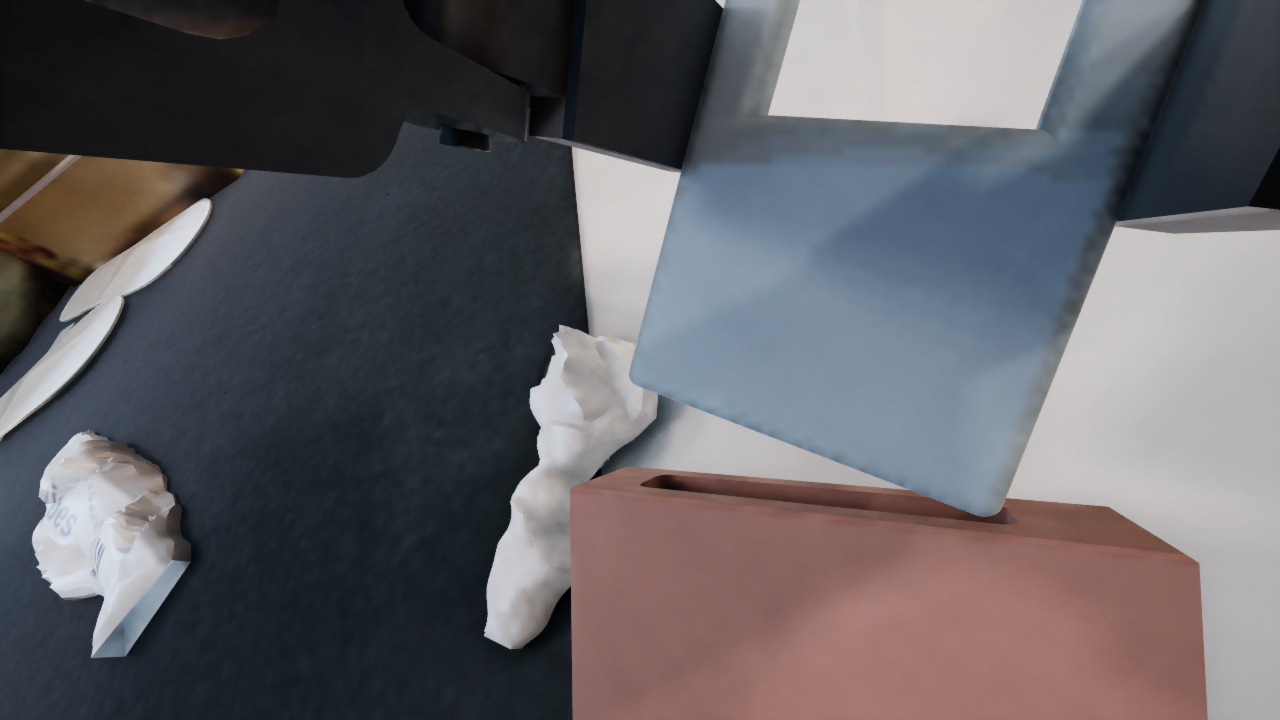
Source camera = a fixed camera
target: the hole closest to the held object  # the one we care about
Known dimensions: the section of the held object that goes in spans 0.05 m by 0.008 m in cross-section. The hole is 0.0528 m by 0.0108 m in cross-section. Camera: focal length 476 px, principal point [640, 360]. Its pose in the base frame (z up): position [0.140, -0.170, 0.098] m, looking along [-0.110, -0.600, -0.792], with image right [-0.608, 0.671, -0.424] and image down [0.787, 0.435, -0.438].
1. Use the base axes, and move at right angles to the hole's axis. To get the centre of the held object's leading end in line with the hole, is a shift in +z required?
No
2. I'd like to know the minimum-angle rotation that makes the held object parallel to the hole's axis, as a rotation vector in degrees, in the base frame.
[8, 2, 17]
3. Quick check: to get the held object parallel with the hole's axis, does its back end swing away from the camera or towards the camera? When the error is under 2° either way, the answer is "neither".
Away
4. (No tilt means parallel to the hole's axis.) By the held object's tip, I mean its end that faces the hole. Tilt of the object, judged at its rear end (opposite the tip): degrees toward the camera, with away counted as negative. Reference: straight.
5°
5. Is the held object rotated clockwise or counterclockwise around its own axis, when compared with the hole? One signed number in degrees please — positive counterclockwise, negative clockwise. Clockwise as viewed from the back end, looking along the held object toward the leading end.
-2
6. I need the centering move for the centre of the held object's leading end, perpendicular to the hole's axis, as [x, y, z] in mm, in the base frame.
[-3.8, -1.3, -8.4]
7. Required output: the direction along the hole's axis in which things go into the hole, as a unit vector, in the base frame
[0.78, 0.47, -0.42]
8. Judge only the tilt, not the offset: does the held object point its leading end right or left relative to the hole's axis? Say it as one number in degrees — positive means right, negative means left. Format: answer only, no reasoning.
-18
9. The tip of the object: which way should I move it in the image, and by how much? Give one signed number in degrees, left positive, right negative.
-18°
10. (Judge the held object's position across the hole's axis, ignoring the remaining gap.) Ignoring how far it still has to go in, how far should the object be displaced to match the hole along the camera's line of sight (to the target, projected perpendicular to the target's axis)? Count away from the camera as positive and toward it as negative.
+8.9 mm
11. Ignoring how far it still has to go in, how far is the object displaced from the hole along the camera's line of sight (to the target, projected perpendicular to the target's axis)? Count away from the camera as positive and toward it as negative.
-8.9 mm
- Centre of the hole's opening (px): [800, 494]
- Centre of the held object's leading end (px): [782, 437]
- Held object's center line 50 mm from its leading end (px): [900, 62]
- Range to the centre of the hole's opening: 8.1 cm
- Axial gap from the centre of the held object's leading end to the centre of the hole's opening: 9.9 mm
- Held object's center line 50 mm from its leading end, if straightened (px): [772, 87]
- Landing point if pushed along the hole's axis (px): [784, 508]
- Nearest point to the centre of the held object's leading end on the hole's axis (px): [799, 430]
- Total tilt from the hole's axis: 19°
